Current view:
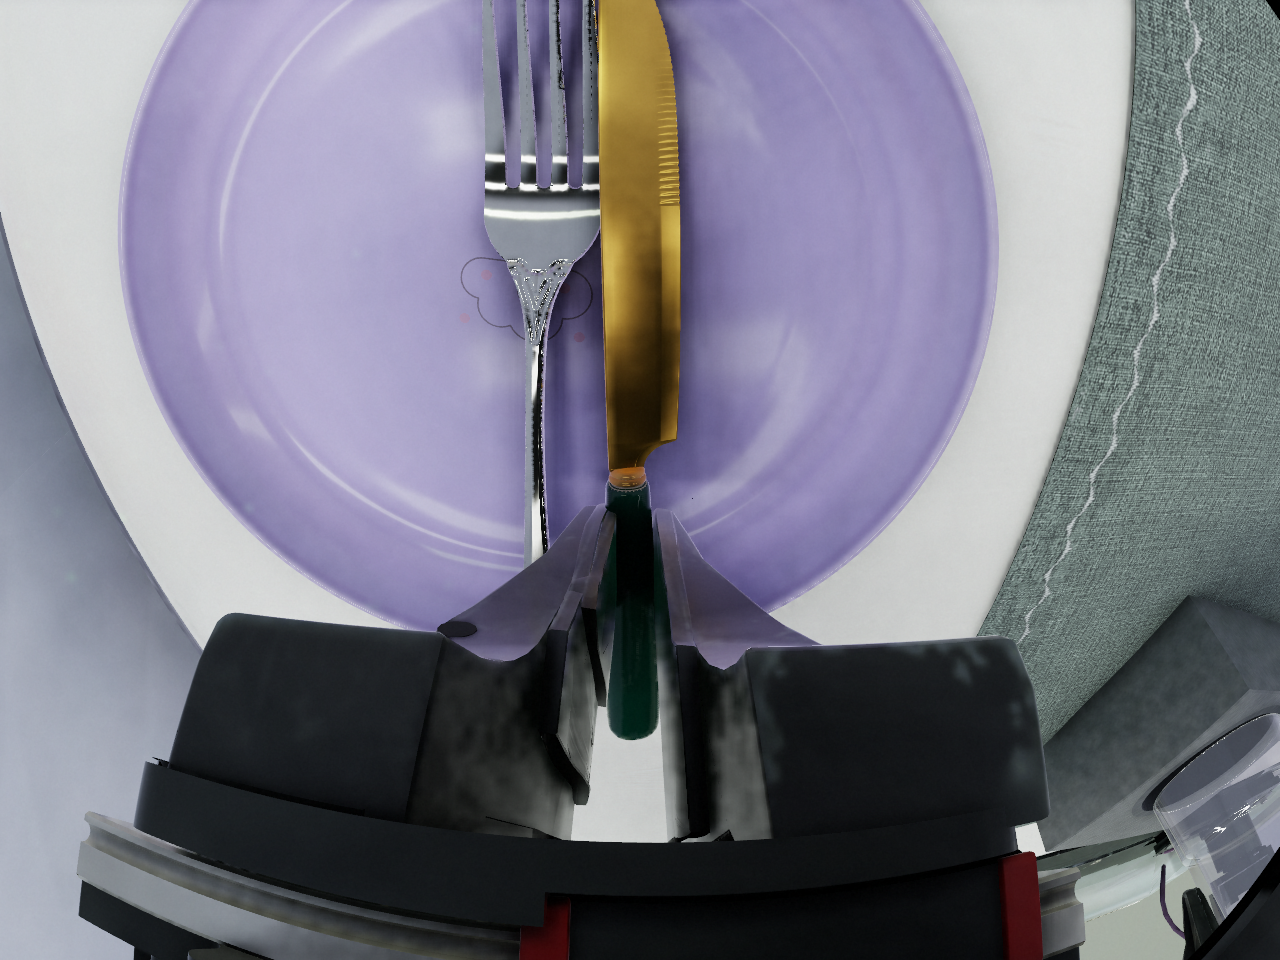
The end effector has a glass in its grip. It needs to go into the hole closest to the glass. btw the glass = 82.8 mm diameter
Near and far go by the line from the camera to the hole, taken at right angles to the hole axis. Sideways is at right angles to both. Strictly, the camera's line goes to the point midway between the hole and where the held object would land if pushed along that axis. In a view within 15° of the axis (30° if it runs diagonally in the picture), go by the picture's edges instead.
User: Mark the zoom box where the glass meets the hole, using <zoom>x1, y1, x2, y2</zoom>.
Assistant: <zoom>1020, 650, 1280, 910</zoom>
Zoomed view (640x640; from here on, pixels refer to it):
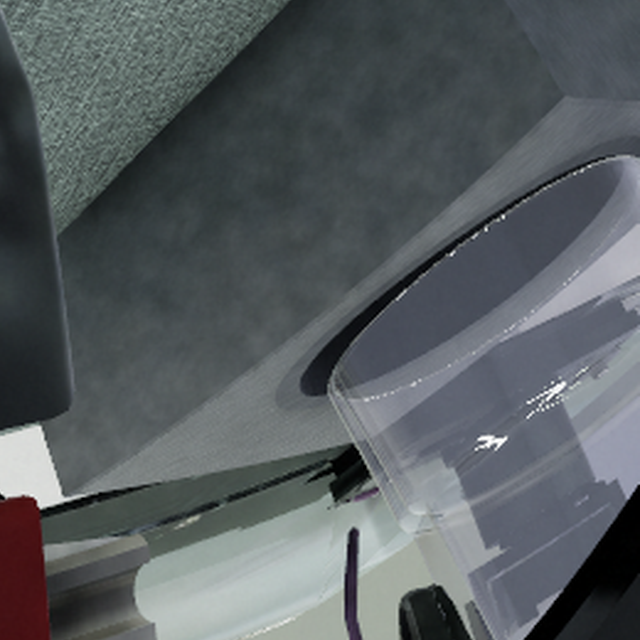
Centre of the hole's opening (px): (466, 285)
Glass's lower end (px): (491, 287)
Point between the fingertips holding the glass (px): (602, 520)
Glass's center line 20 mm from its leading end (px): (528, 364)
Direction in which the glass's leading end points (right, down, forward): [0.07, -0.53, 0.84]
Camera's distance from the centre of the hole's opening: 37.0 cm
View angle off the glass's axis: 74 deg
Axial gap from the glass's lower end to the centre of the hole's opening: 3.4 mm
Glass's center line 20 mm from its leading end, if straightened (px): (527, 366)
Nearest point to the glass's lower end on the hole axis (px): (472, 298)
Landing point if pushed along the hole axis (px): (484, 274)
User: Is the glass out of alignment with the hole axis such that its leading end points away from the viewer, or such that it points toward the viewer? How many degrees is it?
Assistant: 4 deg away
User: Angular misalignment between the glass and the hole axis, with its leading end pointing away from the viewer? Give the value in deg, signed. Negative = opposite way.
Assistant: 4
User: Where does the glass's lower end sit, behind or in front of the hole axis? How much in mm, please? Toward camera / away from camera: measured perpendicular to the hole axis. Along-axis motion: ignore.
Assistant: Hard to tell from this view: probably between 7.0 mm in front and 4.0 mm behind. I'd look again from closer, or from another side.
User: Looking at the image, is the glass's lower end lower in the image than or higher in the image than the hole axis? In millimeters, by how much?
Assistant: 4.5 mm higher
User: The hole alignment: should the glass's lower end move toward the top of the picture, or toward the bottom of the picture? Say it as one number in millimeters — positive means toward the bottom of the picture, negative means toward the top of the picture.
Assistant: 4.5
